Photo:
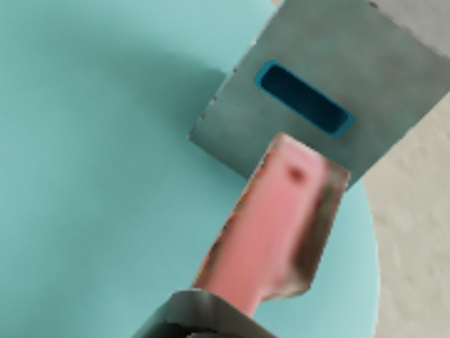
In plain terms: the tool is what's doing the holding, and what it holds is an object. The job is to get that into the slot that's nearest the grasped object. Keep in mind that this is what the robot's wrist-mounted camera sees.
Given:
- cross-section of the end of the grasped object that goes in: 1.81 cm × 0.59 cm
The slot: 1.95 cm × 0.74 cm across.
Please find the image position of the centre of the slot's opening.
(303, 99)
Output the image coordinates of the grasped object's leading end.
(312, 155)
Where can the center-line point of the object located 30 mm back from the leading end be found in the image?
(265, 266)
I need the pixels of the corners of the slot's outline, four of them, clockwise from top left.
(273, 62), (351, 115), (332, 136), (257, 84)
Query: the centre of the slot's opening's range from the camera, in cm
14.8 cm
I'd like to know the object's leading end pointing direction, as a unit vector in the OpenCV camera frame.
[0.36, -0.59, 0.72]
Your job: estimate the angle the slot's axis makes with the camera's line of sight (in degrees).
38.9°
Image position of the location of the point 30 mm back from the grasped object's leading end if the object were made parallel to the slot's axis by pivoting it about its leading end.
(266, 259)
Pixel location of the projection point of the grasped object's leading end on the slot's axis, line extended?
(294, 118)
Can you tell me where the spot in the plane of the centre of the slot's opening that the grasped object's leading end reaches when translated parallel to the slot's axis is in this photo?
(320, 135)
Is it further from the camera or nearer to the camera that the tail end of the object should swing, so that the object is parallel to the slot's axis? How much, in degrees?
nearer, 3.8°
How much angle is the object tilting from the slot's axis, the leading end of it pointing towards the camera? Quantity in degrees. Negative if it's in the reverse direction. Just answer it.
3.8
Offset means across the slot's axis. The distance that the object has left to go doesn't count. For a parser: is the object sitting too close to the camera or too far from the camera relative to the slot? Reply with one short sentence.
It is too far from the camera.
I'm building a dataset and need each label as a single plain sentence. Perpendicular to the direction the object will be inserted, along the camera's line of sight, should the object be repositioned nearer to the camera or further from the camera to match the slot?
It should be repositioned nearer to the camera.
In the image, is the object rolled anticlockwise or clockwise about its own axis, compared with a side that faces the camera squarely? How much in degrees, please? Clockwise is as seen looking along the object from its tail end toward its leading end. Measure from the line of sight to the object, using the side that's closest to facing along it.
clockwise, 14.8°
